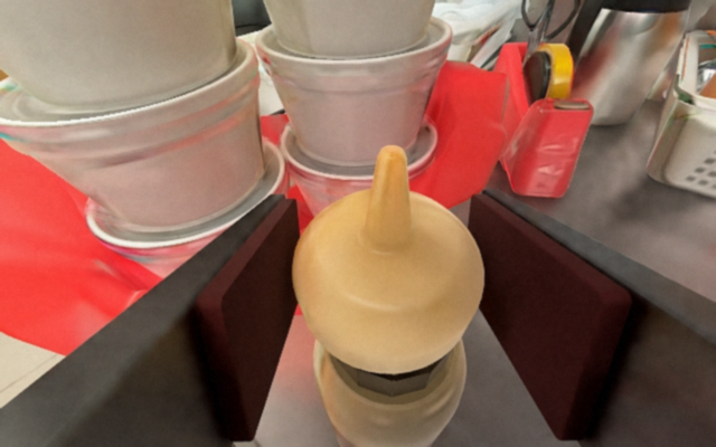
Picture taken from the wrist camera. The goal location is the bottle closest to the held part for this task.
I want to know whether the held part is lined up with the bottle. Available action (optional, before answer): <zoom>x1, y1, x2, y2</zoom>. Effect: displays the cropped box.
<zoom>160, 47, 560, 447</zoom>
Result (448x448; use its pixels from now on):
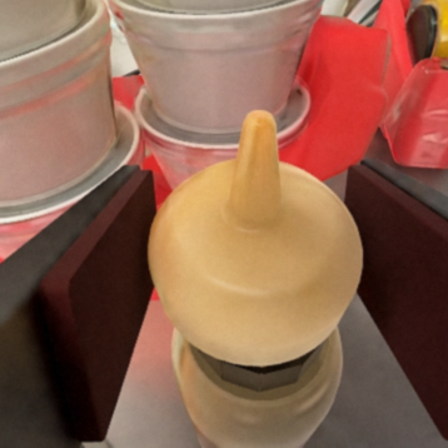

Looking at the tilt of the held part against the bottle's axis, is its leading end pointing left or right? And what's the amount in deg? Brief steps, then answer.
Leading end at x=251, y=267
30 mm back along its center line: x=256, y=173
If it were straight, that would be at x=255, y=165
The difference has a component of 1.9 px right
At about 6.18 px/mm, that's 1.9 / 6.18 = 0.3 mm
Its tail end leans asin(0.3 / 30) = 1° that way, so its leading end points left
Answer: 1° left

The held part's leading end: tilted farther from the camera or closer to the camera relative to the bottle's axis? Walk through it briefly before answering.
If it were straight, the held part would be seen about 33° from end-on
It's seen about 29° from end-on
Its tail end leans 33 - 29 = 4° closer to the camera, so its leading end points farther from the camera
Answer: farther

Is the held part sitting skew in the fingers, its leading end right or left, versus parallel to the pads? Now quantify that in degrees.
1° right
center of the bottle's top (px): x=259, y=297
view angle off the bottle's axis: 29°
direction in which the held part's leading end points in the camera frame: [0.04, 0.65, 0.75]
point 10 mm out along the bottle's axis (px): x=260, y=276
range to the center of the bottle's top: 9.1 cm
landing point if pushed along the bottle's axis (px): x=249, y=297
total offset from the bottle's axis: 2.4 mm
